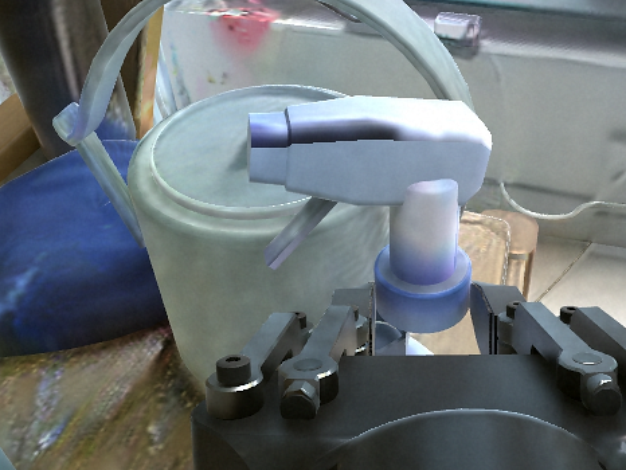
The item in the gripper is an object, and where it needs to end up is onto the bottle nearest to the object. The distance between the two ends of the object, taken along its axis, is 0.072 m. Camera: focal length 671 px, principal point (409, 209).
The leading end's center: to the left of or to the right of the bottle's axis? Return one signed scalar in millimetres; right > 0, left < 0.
17.3
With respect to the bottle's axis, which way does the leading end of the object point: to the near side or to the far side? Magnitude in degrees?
Near side, 5°
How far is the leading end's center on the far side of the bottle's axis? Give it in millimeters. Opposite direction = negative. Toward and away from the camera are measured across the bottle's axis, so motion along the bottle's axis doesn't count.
1.6
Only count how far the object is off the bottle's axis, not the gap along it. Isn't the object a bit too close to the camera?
No
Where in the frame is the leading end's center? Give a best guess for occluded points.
(422, 299)
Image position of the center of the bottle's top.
(371, 322)
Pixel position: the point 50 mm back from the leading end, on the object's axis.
(425, 175)
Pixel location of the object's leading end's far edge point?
(420, 269)
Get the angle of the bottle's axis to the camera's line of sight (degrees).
41°
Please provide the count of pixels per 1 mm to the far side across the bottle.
2.2
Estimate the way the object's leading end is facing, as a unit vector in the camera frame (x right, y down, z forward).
[-0.01, 0.82, 0.57]
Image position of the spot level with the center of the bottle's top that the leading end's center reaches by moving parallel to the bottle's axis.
(421, 319)
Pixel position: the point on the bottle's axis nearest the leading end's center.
(371, 303)
